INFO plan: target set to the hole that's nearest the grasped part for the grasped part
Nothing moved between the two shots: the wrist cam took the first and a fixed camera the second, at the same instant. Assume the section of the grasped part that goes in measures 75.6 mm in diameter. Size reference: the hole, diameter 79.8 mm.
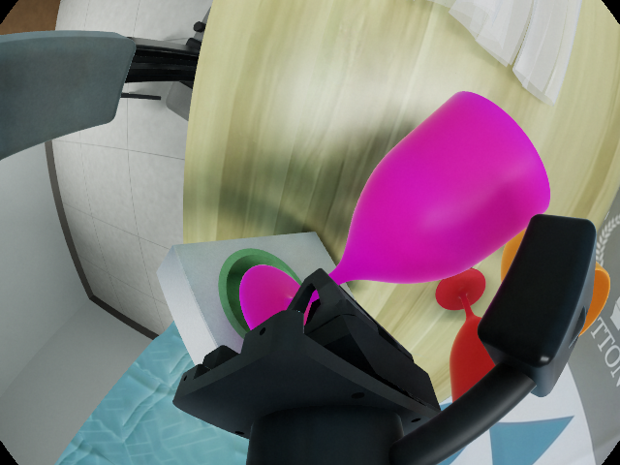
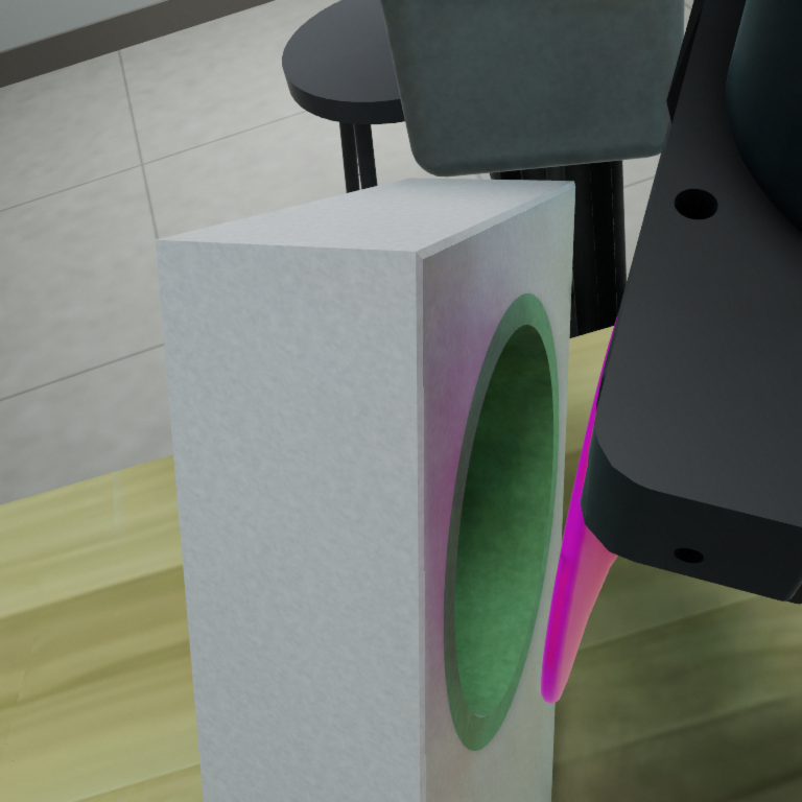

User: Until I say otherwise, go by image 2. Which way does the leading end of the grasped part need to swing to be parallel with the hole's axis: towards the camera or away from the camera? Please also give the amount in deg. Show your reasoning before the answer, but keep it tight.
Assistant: Leading end at [588, 492]
10 mm back along its center line: [643, 504]
If it were straight, that would be at [644, 499]
The difference has a component of 0.4 px away from the camera
At about 0.54 px/mm, that's 0.4 / 0.54 = 0.7 mm
Its rear end leans asin(0.7 / 10) = 4° that way, so its leading end points towards the camera
=> Away, 4 degrees

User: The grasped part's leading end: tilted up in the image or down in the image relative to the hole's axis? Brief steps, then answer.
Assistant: Leading end at [588, 492]
10 mm back along its center line: [643, 504]
If it were straight, that would be at [644, 499]
The difference has a component of 5.3 px down in the image
At about 5.58 px/mm, that's 5.3 / 5.58 = 0.9 mm
Its rear end leans asin(0.9 / 10) = 5° that way, so its leading end points up in the image
=> Up

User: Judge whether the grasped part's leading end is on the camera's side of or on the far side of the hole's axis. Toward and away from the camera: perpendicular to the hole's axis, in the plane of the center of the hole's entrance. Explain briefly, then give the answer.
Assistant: Image 2: leading end at [588, 492], hole at [512, 518]
Image 1: leading end at [283, 312], hole at [271, 298]
Let g be the gap along the axis, d the offset away from image 2's camera, and s the offset downward in image 2
s ≈ -6.8 mm
In image 2 it looks 13.1 mm out along the axis: 0.98 g + 0.22 d = 13.1
In image 1 it looks 12.6 mm across the axis (down is positive): -0.84 d + 0.54 s = 12.6
Solving: g = 17.7 mm, d = -19.4 mm
=> Camera's side
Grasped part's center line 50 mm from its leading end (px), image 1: [340, 275]
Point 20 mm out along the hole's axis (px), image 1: [287, 287]
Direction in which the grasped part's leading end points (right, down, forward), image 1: [-0.73, 0.58, 0.36]
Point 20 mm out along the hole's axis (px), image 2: [610, 531]
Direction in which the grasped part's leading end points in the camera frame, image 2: [-0.94, -0.20, 0.27]
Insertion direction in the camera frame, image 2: [-0.94, -0.09, 0.33]
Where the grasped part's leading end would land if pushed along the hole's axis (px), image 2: [494, 480]
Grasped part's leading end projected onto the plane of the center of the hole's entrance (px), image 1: [268, 321]

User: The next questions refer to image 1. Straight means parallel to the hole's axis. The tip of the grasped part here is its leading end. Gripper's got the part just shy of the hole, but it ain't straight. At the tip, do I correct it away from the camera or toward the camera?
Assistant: Away
